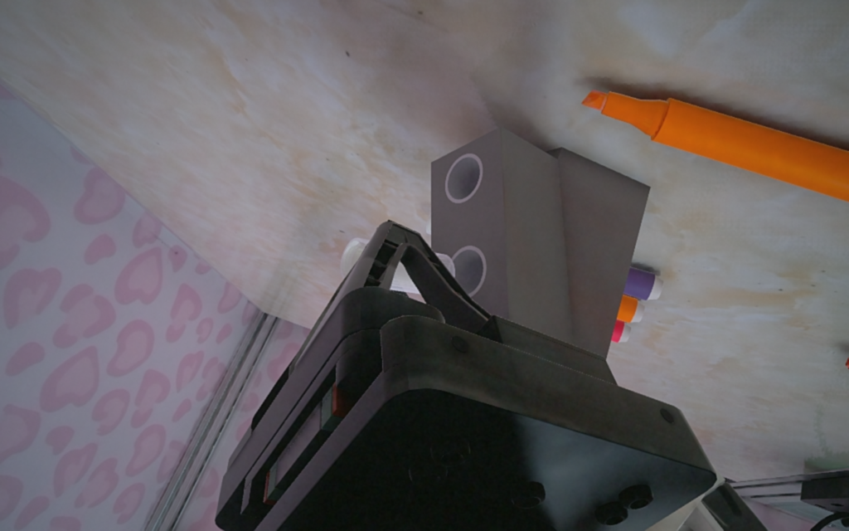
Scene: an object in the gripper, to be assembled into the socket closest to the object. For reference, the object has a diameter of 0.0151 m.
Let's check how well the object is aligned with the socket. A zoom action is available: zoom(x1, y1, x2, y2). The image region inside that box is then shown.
zoom(310, 190, 520, 400)
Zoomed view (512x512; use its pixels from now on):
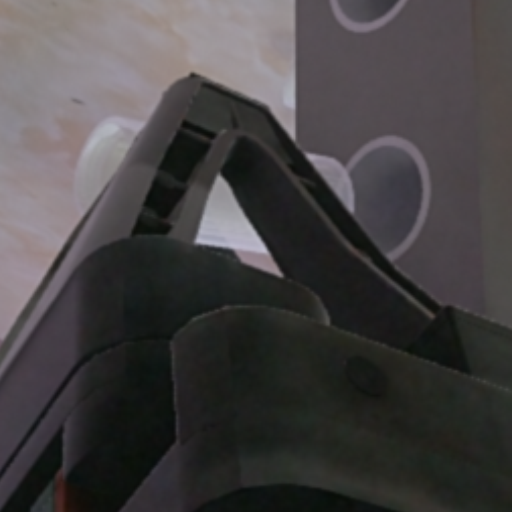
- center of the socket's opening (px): [379, 200]
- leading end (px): [319, 208]
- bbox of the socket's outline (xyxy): [339, 145, 422, 256]
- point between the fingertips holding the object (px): [189, 160]
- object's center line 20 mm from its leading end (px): [207, 190]
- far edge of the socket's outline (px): [342, 190]
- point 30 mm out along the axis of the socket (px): [231, 157]
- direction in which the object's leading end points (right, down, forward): [0.78, 0.13, 0.62]
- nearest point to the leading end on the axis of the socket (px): [315, 181]
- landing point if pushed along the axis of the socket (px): [384, 226]

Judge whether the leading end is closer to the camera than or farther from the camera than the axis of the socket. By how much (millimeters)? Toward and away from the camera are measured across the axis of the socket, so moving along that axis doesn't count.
2.4 mm closer

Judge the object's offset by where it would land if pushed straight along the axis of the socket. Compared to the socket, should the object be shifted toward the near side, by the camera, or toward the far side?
Toward the far side, 2.4 mm.

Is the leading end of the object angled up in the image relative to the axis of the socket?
yes

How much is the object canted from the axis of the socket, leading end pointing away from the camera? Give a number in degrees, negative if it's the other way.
-2

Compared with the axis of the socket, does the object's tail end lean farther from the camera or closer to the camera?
farther

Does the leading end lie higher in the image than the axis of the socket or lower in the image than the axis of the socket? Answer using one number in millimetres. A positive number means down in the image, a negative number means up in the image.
+3.6

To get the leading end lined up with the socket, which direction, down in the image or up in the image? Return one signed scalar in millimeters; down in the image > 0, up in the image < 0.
-3.6
